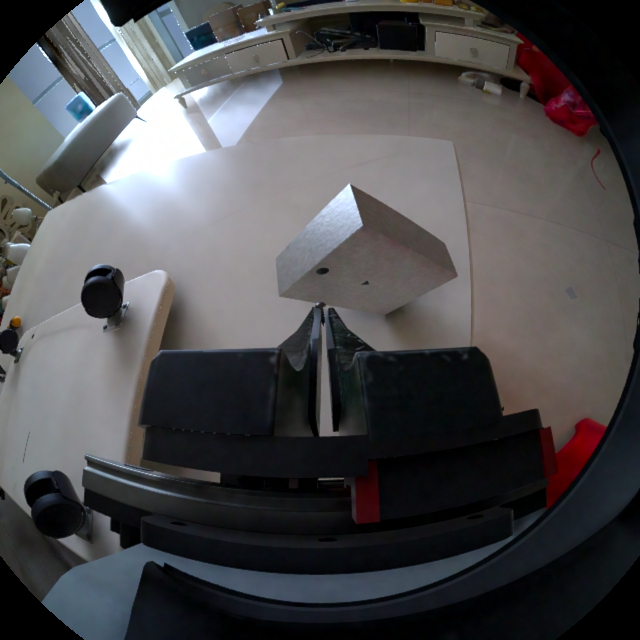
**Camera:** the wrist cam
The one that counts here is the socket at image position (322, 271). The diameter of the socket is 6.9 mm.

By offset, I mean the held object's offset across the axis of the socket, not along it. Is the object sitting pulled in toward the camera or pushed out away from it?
Pushed out away from the camera, 11.5 mm.

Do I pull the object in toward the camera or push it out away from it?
Pull it in toward the camera, 11.5 mm.

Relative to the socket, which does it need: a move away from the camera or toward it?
toward

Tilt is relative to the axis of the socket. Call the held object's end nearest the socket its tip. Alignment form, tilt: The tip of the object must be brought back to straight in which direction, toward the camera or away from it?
The tip must be brought back 12° away from the camera.

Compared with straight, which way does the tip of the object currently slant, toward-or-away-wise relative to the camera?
Toward the camera

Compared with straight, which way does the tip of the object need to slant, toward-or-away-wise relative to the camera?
Away from the camera

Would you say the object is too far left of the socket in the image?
Yes

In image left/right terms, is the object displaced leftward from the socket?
Yes
